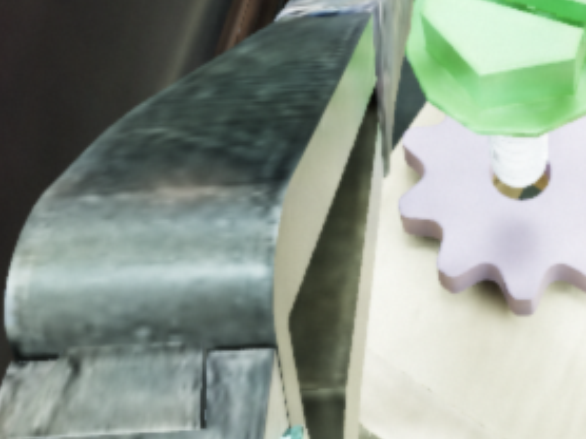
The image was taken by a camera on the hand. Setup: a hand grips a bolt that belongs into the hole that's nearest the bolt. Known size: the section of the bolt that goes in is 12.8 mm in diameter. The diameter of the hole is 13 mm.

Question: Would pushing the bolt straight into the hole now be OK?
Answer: Not yet. Swing the bolt's back end 6° to the far side, pivoting on its leading end. Move the bolt 8.9 mm to the far side. Then slide it straight in.

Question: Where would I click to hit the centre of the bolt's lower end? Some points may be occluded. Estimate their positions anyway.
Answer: (518, 160)

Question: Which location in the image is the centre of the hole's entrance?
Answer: (519, 170)

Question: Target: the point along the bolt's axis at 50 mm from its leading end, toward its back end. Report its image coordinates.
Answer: (512, 31)

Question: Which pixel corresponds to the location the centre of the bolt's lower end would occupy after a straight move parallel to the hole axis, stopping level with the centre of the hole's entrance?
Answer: (519, 210)

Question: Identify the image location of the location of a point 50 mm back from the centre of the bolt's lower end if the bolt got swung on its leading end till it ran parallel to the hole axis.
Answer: (515, 4)
